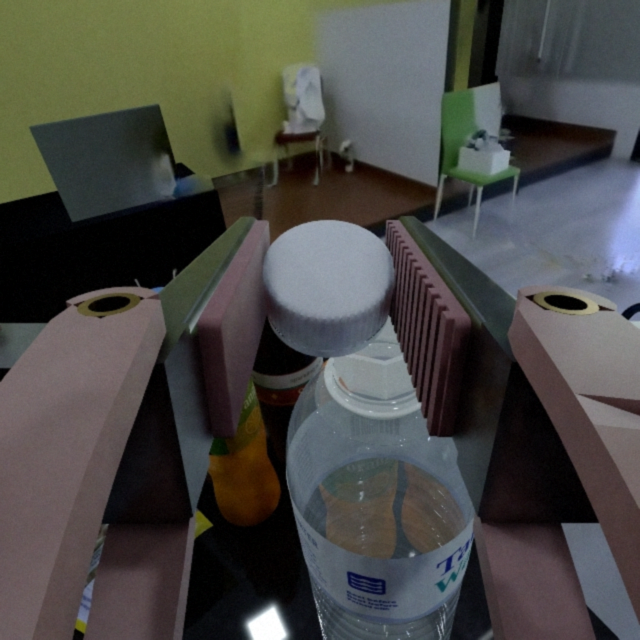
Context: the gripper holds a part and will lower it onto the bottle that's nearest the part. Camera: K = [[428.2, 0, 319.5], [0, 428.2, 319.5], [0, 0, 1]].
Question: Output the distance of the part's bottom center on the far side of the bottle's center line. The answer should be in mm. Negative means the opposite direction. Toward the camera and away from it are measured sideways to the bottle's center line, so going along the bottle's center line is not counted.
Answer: 2

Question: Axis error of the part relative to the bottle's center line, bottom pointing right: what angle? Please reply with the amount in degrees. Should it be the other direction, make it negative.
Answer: -5

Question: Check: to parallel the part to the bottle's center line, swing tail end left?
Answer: Yes

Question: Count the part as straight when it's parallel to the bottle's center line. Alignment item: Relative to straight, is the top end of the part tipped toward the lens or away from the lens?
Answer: The top end is tipped 19° toward the lens.

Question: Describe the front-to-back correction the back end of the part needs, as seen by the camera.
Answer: Leaning away from the camera

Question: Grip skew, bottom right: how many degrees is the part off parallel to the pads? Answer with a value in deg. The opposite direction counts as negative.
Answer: 0

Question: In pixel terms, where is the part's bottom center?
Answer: (327, 304)

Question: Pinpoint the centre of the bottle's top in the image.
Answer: (380, 331)

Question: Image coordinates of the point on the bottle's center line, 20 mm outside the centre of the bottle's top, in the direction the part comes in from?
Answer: (380, 262)

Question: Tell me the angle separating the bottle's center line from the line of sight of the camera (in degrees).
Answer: 52

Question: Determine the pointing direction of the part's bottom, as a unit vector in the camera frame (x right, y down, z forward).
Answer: [0.01, 0.57, 0.82]

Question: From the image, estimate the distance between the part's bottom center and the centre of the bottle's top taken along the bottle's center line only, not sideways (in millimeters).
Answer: 8

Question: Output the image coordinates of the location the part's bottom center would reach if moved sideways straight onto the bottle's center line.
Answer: (380, 305)

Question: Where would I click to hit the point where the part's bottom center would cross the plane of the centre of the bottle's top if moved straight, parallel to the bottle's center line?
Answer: (330, 330)

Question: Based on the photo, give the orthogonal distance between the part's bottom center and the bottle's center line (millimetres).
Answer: 13
